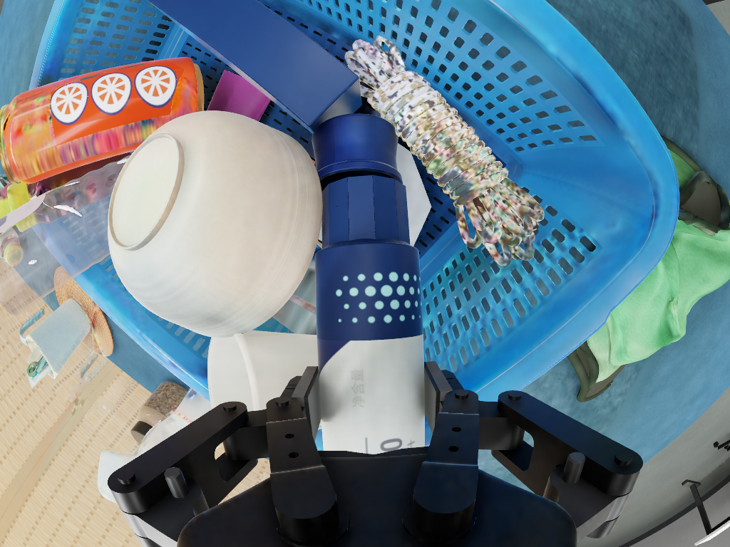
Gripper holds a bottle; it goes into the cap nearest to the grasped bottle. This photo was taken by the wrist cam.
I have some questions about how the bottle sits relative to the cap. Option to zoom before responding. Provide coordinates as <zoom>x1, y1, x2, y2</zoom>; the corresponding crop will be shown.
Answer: <zoom>200, 137, 610, 547</zoom>
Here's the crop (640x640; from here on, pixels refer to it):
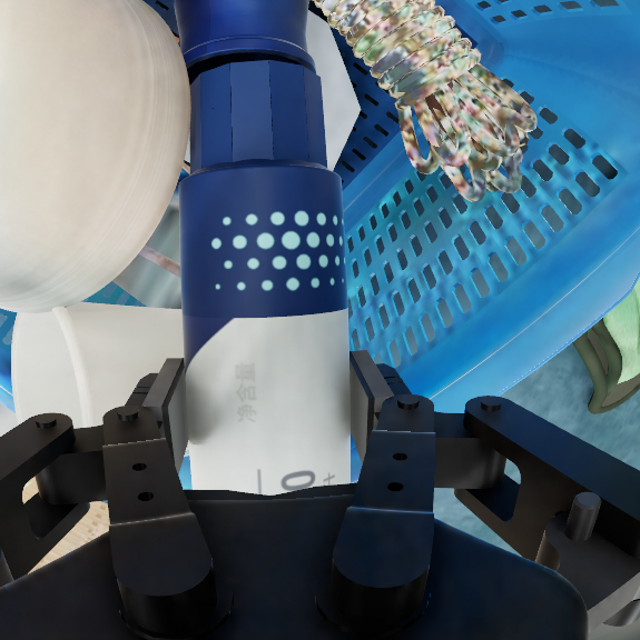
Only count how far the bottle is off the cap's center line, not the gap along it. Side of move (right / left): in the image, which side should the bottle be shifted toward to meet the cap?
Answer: Left
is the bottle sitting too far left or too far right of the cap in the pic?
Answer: too far right
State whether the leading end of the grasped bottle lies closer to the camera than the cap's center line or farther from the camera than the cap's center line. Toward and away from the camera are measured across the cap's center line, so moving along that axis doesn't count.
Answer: closer
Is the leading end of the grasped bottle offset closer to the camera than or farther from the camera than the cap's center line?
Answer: closer
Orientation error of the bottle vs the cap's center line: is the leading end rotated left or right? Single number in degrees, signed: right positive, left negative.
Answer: 0.3
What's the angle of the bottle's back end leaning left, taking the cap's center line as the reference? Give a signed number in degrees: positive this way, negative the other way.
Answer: 0.3
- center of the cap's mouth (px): (244, 81)
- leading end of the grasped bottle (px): (256, 86)
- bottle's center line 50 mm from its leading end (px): (262, 246)
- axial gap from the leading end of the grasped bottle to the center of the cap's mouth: 5.3 mm
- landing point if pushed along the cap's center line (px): (255, 71)
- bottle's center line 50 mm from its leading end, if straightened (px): (263, 245)
